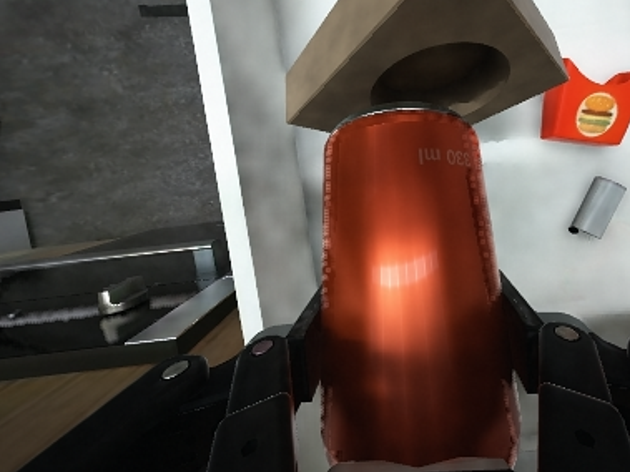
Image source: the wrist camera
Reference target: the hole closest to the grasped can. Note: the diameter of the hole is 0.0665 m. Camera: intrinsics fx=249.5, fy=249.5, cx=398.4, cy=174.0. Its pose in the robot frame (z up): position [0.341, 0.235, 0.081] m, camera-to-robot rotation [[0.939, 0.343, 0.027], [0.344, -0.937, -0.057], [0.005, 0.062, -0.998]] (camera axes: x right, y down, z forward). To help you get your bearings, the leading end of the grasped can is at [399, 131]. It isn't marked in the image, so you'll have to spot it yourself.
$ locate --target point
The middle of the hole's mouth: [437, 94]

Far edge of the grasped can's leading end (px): [407, 150]
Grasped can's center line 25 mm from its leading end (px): [403, 185]
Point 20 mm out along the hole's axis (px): [445, 131]
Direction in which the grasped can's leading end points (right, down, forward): [-0.07, -0.97, 0.25]
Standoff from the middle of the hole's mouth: 18.7 mm
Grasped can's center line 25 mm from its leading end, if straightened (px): [407, 184]
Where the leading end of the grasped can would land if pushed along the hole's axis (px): [394, 94]
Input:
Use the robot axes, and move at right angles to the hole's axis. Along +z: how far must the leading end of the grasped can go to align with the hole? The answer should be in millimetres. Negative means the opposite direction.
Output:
-4.5
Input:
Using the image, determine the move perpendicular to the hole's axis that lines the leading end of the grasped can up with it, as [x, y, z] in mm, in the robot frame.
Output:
[19.4, 8.6, -4.5]
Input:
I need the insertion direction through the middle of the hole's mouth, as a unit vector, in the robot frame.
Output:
[-0.45, 0.84, -0.31]
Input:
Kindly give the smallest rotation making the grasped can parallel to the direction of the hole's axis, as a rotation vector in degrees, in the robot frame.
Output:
[-1, 1, 3]
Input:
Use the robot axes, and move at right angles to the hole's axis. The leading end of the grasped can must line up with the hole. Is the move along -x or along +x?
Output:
+x
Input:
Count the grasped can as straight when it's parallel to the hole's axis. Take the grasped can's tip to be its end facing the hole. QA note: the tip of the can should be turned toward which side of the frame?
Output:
Left
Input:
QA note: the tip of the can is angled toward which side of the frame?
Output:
Right
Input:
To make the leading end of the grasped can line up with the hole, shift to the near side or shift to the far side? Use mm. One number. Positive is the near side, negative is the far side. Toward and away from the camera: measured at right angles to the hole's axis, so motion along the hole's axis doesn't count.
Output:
-7.3
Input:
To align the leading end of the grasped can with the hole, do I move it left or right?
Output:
Right
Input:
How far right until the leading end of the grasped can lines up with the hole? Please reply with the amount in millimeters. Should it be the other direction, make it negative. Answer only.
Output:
20.5
